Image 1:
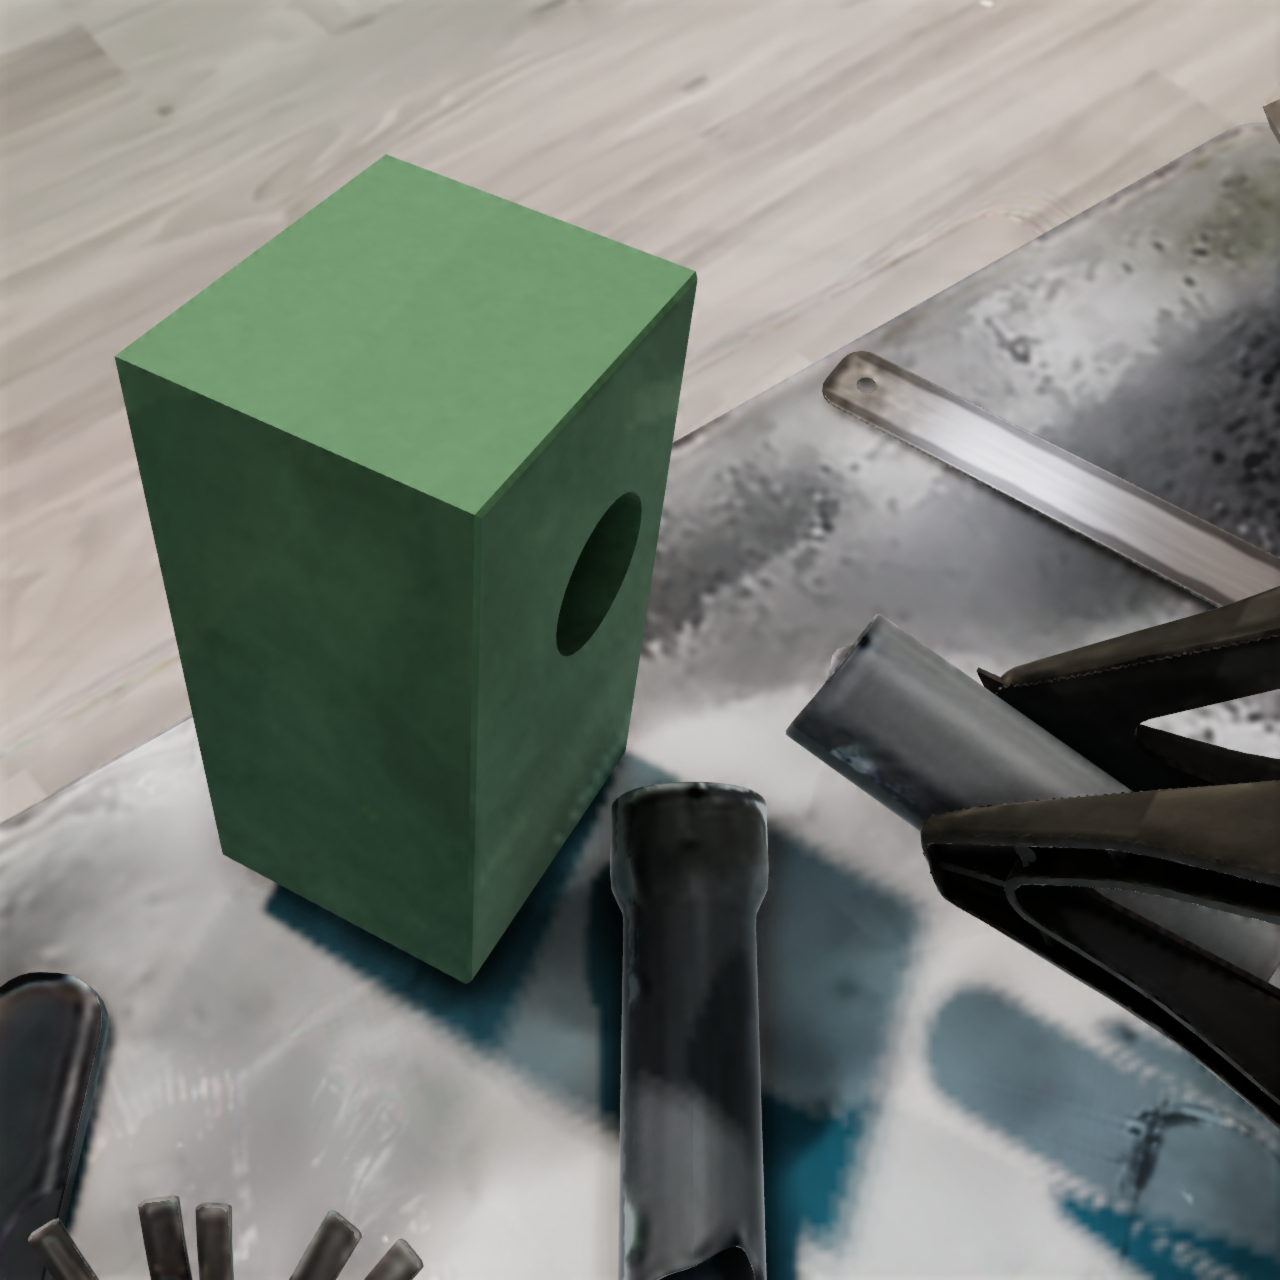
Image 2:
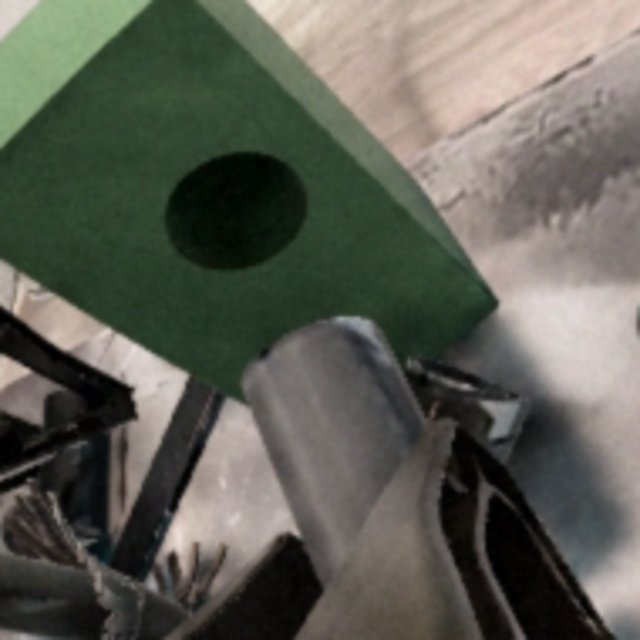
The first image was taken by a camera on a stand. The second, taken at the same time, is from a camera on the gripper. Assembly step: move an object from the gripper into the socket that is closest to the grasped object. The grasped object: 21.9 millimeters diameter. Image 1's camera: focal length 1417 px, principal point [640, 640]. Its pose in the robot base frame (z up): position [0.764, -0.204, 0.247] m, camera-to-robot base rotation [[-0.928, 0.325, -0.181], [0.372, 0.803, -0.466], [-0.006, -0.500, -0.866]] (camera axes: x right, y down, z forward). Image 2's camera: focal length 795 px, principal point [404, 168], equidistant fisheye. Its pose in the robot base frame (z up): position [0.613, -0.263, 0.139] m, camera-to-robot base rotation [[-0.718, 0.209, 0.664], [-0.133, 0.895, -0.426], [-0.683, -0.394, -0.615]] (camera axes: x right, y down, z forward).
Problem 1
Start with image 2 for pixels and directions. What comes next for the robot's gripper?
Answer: Tilt the object's back end 13.4° towards the camera, pivoting on its leading end. Shift the object 3 mm left. Then guide it straight in.
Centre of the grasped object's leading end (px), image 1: [828, 671]
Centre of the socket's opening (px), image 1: [600, 574]
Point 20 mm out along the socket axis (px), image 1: [722, 628]
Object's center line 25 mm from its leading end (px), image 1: [973, 774]
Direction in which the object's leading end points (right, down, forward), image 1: [-0.81, -0.58, 0.11]
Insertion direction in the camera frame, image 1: [-0.89, -0.40, 0.24]
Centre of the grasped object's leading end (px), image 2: [310, 356]
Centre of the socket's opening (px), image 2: [237, 214]
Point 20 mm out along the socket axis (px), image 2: [263, 288]
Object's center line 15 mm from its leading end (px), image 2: [349, 444]
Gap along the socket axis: 36 mm
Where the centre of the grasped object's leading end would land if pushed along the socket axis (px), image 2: [254, 211]
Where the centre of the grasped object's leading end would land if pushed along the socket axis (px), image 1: [607, 573]
